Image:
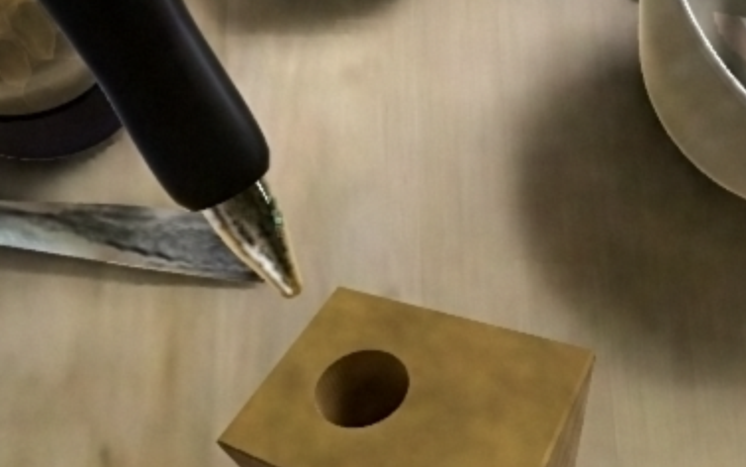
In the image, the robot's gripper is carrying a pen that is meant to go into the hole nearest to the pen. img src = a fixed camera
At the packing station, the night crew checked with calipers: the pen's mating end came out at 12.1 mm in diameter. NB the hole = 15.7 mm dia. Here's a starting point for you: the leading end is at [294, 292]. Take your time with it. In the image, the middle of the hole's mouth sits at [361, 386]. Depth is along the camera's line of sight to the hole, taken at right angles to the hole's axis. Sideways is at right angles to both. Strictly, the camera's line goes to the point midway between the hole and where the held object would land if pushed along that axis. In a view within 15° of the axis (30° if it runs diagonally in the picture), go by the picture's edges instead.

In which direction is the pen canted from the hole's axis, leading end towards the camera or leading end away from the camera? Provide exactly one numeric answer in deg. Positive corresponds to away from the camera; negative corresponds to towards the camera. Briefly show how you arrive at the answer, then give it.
If it were straight, the pen would be seen about 53° from end-on
It's seen about 67° from end-on
Its rear end leans 67 - 53 = 14° away from the camera, so its leading end points towards the camera
Final answer: -14
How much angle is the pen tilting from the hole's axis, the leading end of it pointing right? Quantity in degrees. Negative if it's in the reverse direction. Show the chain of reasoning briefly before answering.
Leading end at [294, 292]
20 mm back along its center line: [194, 129]
If it were straight, that would be at [217, 134]
The difference has a component of 20.3 px left
At about 10.18 px/mm, that's 20.3 / 10.18 = 2.0 mm
Its rear end leans asin(2.0 / 20) = 6° that way, so its leading end points right
Final answer: 6
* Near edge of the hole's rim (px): [378, 422]
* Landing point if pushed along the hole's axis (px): [341, 389]
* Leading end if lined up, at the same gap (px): [318, 288]
